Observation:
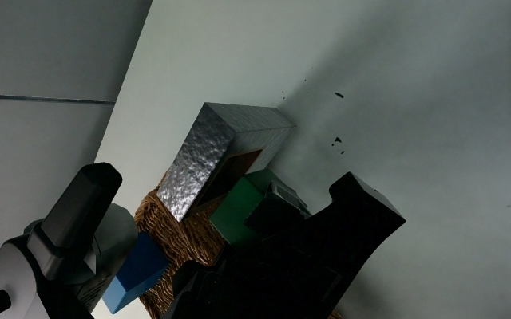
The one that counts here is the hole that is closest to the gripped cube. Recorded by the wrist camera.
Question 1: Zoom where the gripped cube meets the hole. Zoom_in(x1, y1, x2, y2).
zoom_in(140, 100, 270, 230)
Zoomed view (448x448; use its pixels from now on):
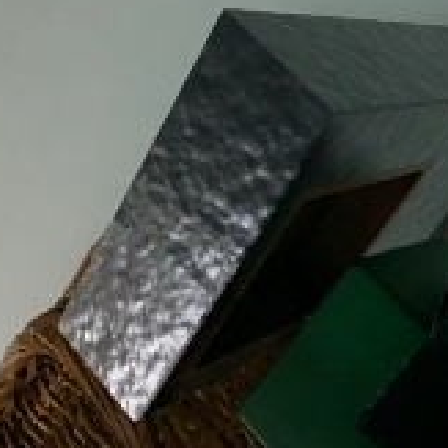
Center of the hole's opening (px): [316, 264]
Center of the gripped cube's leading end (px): [343, 315]
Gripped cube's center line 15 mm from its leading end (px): [386, 359]
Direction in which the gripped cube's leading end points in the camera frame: [-0.69, -0.67, 0.26]
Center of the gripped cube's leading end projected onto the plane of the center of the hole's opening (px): [313, 283]
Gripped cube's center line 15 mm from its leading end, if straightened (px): [386, 359]
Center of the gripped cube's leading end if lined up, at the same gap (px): [348, 297]
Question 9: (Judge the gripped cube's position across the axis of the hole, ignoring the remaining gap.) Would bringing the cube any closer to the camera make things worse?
No
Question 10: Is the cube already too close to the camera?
No
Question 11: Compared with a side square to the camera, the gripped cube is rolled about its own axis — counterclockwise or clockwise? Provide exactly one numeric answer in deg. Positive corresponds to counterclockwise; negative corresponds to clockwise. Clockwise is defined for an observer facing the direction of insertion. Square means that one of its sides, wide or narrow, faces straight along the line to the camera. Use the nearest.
28.0
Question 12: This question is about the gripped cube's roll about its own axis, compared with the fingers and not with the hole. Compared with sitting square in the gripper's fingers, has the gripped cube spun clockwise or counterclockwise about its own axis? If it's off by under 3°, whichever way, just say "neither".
neither
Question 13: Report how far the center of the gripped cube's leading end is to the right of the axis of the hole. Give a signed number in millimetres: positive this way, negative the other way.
-3.8
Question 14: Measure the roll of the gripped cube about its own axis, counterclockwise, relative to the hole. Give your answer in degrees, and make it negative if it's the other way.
-7.1
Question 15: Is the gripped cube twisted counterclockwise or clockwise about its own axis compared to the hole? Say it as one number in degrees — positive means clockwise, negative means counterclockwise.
7.1
